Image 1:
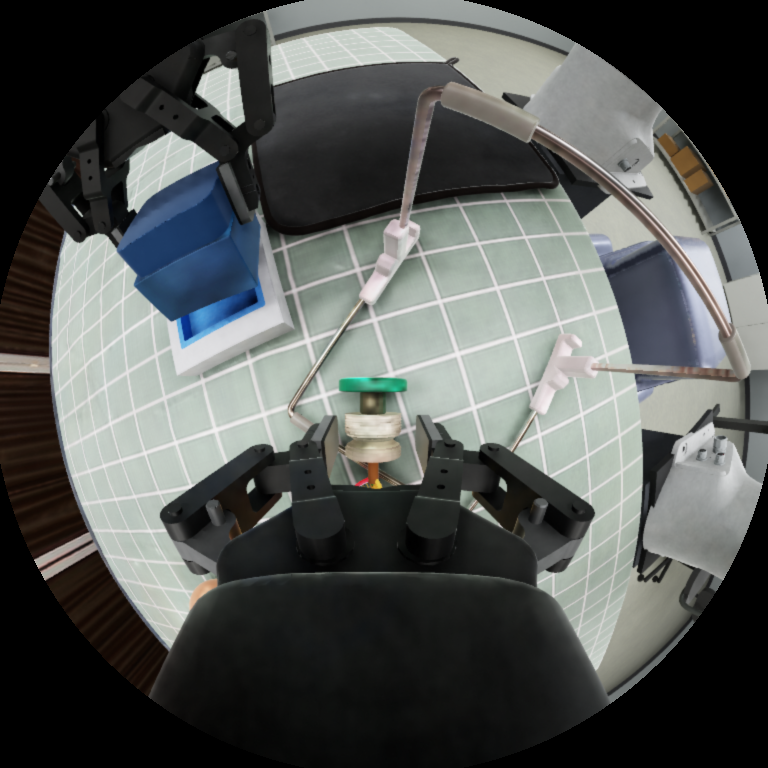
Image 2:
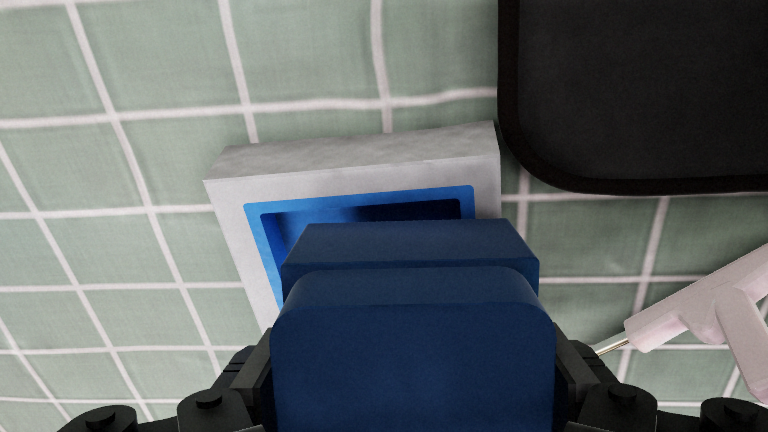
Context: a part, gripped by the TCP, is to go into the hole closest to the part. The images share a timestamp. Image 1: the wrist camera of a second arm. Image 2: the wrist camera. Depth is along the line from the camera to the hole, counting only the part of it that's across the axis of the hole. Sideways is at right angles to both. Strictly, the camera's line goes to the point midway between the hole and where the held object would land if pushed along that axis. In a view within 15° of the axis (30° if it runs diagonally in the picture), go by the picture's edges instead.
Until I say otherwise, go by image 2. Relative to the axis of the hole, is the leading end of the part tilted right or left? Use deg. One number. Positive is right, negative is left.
-1
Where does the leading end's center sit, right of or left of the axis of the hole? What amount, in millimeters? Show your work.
Leading end at [409, 314], hole at [372, 282]
Gap along the axis ≈ 14.2 mm
Pushed straight in, it lands at [410, 284]
Its miss has a component of 38.4 px right
Scale that way ≈ 2.88 px/mm
Offset = 38.4 / 2.88 = 13.3 mm
So: 13.3 mm right
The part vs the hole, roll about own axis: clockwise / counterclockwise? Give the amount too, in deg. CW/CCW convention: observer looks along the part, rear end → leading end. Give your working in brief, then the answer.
Across its leading end, its midline runs from [312, 316] to [507, 312]
Matched to the hole, that would run from [313, 324] to [507, 304]
So it's rolled about 5° clockwise
So: 5° clockwise
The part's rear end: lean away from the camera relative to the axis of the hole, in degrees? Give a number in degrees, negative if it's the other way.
-21
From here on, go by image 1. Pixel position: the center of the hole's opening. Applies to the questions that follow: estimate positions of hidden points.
[210, 282]
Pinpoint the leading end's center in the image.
[215, 268]
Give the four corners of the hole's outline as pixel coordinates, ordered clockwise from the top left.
[174, 268], [242, 228], [258, 302], [184, 341]
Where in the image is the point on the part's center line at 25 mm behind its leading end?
[197, 242]
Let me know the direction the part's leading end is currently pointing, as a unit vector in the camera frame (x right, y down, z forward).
[0.02, 0.35, 0.94]
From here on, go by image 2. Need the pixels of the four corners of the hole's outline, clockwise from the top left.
[258, 213], [459, 198], [470, 341], [303, 348]
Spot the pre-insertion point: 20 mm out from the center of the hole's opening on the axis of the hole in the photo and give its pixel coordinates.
[366, 325]
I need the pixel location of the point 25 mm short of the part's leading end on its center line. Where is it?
[410, 352]
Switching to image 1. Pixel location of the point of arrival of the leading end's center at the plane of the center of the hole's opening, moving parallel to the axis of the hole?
[226, 276]
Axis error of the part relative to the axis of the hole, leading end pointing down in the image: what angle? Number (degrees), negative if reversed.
16
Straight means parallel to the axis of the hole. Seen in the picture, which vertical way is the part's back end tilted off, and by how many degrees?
Up, 16°
